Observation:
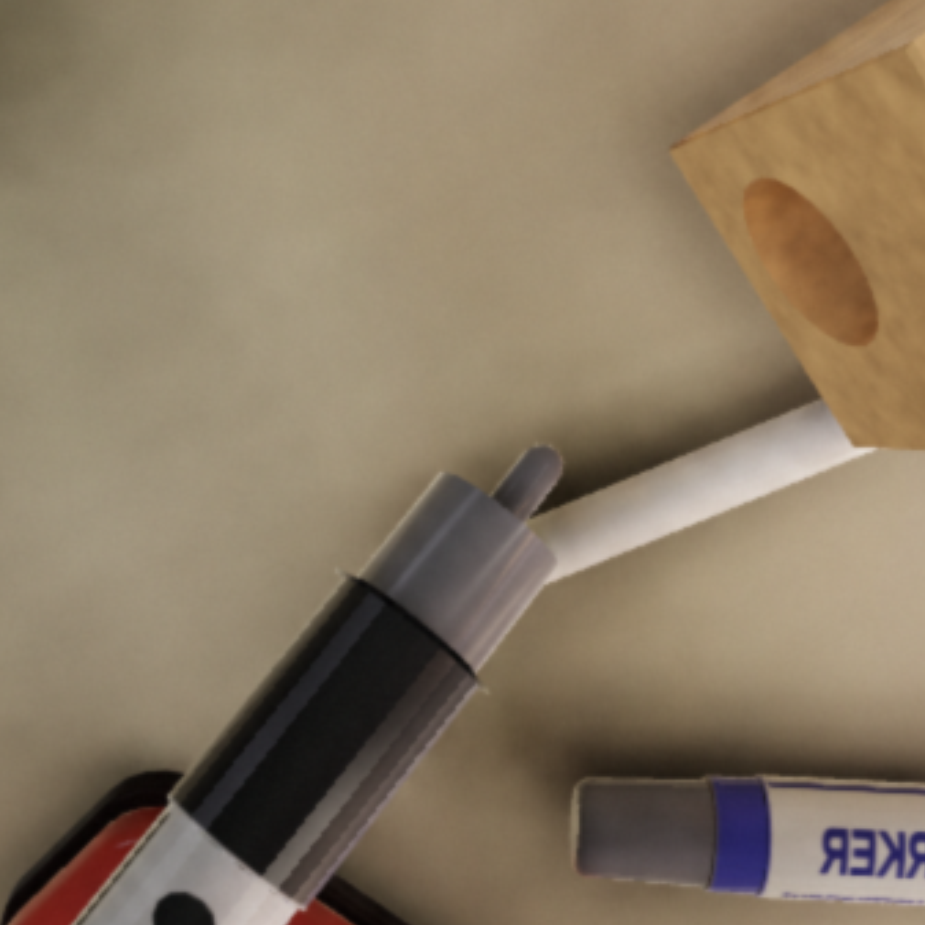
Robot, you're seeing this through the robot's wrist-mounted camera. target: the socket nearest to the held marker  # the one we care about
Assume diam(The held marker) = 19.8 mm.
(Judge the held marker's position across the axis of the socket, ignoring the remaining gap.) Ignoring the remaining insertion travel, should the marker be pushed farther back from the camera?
No.

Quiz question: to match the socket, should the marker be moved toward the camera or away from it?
Toward it

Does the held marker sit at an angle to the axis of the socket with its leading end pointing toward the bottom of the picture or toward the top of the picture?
Up
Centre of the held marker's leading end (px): (554, 448)
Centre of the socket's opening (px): (808, 263)
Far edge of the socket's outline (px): (777, 285)
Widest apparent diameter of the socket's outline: 201 px
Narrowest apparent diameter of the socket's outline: 81 px
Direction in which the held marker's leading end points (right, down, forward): [0.61, -0.75, 0.26]
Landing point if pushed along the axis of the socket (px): (791, 281)
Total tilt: 16.1°
